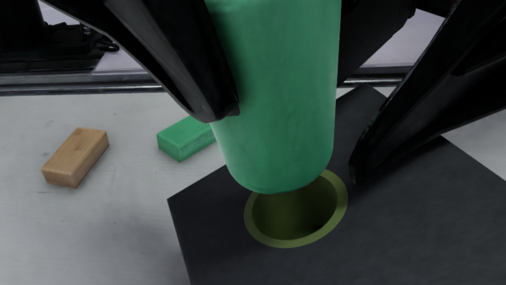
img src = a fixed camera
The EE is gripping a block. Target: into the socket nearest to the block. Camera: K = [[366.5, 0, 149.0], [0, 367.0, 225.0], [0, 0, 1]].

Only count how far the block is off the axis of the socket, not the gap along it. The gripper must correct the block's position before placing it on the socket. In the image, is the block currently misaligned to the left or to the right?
To the right

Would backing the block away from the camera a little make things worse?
No

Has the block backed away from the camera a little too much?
No

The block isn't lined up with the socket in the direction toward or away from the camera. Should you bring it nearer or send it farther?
Farther

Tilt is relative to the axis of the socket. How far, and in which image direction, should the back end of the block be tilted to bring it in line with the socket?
8° to the left

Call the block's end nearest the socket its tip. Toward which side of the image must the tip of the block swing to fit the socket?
Right

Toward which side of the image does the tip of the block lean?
Left

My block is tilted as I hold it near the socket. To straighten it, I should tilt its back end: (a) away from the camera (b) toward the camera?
a
